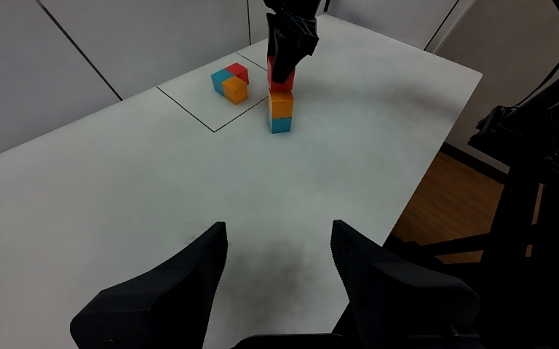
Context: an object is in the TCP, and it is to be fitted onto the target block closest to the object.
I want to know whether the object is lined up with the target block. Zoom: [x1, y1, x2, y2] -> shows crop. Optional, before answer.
[230, 40, 330, 140]
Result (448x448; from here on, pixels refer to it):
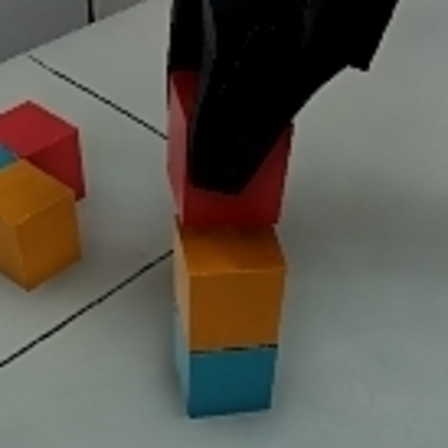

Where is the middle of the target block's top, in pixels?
[229, 239]

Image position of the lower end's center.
[221, 198]

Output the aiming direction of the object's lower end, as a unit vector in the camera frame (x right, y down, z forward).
[-0.09, 0.52, 0.85]

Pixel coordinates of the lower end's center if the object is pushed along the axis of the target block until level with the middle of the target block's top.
[221, 206]

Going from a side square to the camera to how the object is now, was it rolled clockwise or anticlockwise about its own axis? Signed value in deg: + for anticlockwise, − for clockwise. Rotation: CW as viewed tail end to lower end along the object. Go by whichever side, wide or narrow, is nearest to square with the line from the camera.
14

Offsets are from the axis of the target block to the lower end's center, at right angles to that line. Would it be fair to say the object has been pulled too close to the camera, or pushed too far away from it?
pushed

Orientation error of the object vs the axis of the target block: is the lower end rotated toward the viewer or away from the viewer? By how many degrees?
Toward, 2 deg
